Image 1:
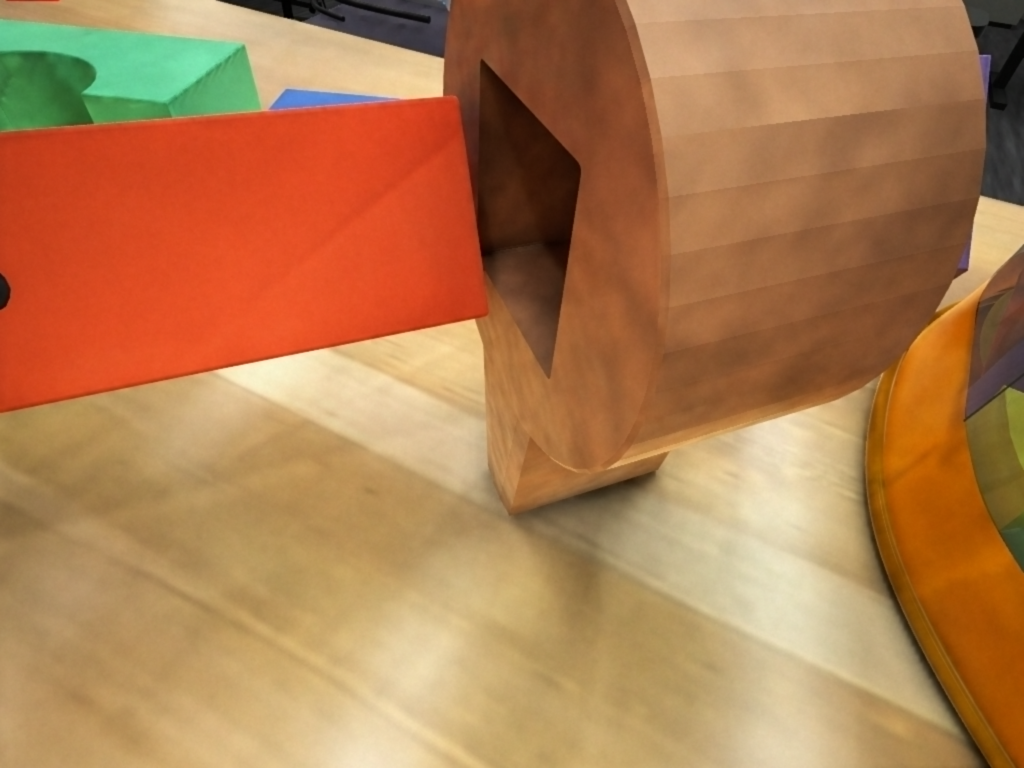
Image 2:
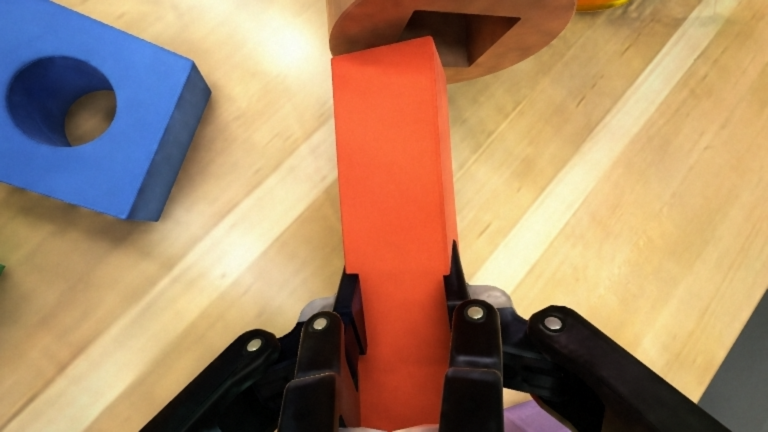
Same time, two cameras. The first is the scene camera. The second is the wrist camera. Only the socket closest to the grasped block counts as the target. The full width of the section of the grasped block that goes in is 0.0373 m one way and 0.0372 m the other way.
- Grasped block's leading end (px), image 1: (450, 213)
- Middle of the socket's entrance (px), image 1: (515, 222)
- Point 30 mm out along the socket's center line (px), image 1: (338, 250)
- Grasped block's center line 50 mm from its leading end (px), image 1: (177, 251)
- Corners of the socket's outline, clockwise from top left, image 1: (480, 56), (583, 165), (549, 382), (476, 256)
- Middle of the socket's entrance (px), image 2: (446, 43)
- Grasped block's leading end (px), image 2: (392, 66)
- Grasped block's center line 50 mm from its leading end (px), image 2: (402, 194)
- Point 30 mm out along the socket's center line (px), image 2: (453, 121)
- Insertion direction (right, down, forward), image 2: [-0.08, -1.00, 0.02]
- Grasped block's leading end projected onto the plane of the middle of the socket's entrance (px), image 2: (391, 52)
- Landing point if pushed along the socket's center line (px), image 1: (478, 209)
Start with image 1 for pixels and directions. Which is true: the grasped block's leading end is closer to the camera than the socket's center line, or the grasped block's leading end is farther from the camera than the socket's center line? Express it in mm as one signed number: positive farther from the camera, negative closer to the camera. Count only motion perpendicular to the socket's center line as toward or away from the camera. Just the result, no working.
21
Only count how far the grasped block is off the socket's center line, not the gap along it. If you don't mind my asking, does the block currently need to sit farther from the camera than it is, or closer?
closer
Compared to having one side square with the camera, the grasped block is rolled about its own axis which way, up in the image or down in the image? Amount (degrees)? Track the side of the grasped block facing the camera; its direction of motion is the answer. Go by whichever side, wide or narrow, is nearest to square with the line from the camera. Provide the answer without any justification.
Down, 1 deg
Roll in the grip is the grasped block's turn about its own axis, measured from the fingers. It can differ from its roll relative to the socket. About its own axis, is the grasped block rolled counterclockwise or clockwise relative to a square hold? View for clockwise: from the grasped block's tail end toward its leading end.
Counterclockwise
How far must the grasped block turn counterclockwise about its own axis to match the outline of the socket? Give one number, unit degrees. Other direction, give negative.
-31
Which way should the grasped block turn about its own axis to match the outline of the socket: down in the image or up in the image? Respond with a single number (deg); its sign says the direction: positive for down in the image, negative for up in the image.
31
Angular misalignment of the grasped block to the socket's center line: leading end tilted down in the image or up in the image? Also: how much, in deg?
0 deg
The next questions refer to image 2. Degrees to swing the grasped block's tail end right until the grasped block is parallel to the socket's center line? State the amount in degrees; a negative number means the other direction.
0
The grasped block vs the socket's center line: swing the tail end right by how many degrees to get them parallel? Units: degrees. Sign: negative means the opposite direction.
0
